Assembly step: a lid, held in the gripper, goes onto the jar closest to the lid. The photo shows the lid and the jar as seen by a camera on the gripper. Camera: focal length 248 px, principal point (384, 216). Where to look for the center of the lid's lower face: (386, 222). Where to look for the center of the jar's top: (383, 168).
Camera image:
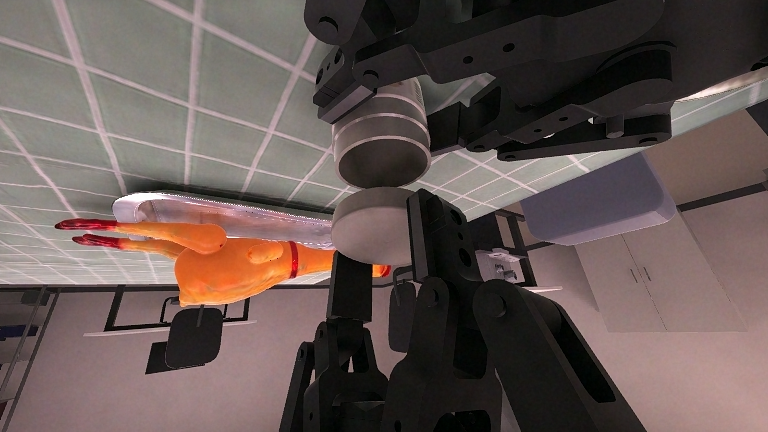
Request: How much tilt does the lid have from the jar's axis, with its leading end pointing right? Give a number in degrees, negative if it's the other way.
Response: 5
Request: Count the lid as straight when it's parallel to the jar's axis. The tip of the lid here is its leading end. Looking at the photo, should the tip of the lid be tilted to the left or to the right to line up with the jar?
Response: To the left.
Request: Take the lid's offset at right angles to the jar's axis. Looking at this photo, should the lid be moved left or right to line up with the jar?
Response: It should be moved right.
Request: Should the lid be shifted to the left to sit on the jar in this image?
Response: No
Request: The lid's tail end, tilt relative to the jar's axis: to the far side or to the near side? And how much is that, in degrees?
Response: 15° to the near side
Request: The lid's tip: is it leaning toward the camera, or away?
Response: away
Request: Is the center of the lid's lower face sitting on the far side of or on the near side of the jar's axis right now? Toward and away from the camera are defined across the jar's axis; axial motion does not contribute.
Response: far side
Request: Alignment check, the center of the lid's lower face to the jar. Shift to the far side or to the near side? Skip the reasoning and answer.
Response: near side
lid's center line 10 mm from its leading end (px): (386, 239)
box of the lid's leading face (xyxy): [333, 186, 439, 247]
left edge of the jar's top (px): (335, 173)
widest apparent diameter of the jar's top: 97 px
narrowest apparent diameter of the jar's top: 54 px
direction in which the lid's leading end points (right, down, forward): [0.01, -0.80, 0.59]
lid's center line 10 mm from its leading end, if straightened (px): (388, 241)
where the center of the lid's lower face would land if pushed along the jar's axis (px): (382, 185)
